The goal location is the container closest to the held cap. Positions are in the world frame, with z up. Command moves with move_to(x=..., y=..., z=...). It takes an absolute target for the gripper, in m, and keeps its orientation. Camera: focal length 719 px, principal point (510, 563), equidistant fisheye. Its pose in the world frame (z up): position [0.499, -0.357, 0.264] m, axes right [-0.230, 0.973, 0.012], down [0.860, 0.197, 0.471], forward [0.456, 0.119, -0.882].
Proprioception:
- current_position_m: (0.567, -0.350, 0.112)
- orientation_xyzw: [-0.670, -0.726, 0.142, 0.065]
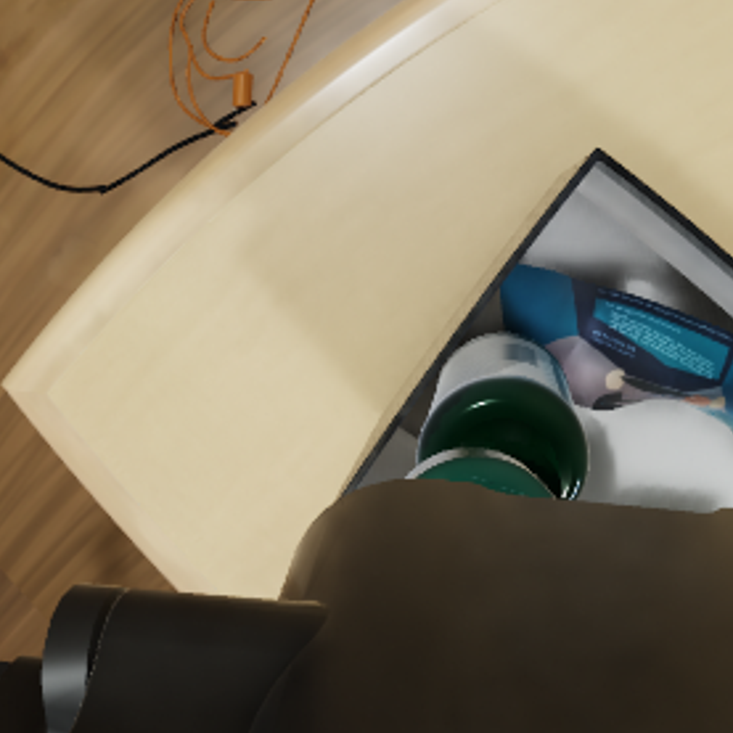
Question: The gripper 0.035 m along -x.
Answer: move_to(x=0.532, y=-0.350, z=0.112)
